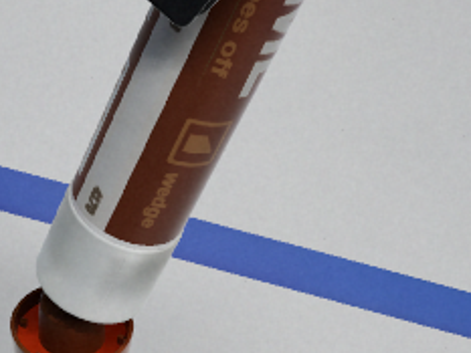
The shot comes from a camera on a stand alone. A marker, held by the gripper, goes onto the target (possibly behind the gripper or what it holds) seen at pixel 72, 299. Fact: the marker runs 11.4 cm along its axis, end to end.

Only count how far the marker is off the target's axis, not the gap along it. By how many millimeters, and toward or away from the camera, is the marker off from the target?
0.9 mm away from the camera.
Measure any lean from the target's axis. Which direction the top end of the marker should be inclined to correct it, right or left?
It should be inclined to the left.
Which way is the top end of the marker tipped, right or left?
It's tipped right.
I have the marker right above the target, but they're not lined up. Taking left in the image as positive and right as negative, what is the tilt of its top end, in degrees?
-17°
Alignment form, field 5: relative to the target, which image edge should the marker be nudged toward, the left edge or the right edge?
Left edge
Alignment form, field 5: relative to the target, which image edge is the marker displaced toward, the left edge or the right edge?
Right edge
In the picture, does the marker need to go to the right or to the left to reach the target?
It needs to go to the left.
